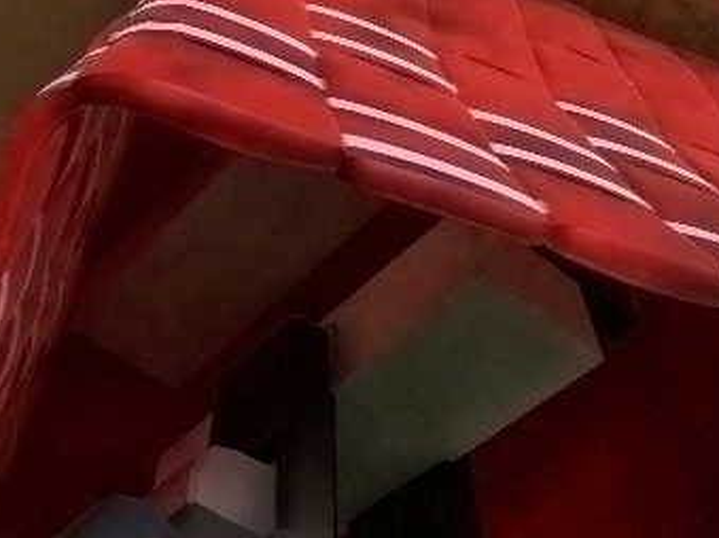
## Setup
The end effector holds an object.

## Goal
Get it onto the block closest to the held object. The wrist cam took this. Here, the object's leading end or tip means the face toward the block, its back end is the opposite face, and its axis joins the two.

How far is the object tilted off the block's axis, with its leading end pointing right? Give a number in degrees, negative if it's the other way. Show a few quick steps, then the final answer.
Leading end at [351, 376]
10 mm back along its center line: [352, 427]
If it were straight, that would be at [351, 426]
The difference has a component of 0.4 px right
At about 6.52 px/mm, that's 0.4 / 6.52 = 0.1 mm
Its back end leans asin(0.1 / 10) = 1° that way, so its leading end points left
So: -1
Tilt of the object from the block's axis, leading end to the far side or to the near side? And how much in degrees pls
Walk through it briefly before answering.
If it were straight, the object would be seen about 48° from end-on
It's seen about 48° from end-on
Its back end leans 48 - 48 = 0°
So: 0°
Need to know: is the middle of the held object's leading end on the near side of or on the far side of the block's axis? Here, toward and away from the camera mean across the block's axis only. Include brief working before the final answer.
Leading end at [351, 376], block at [242, 247]
Gap along the axis ≈ 18.2 mm
Pushed straight on, it lands at [349, 299]
Its miss has a component of 45.4 px to the far side
Scale that way ≈ 4.28 px/mm
Offset = 45.4 / 4.28 = 10.6 mm
So: far side
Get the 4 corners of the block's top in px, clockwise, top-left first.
[328, 59], [449, 153], [175, 391], [64, 327]
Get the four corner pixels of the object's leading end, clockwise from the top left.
[158, 456], [464, 198], [579, 282], [265, 510]
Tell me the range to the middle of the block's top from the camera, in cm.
15.6 cm
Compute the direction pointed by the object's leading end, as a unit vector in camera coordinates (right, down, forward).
[0.03, -0.55, 0.84]
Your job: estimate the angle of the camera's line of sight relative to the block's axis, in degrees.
40
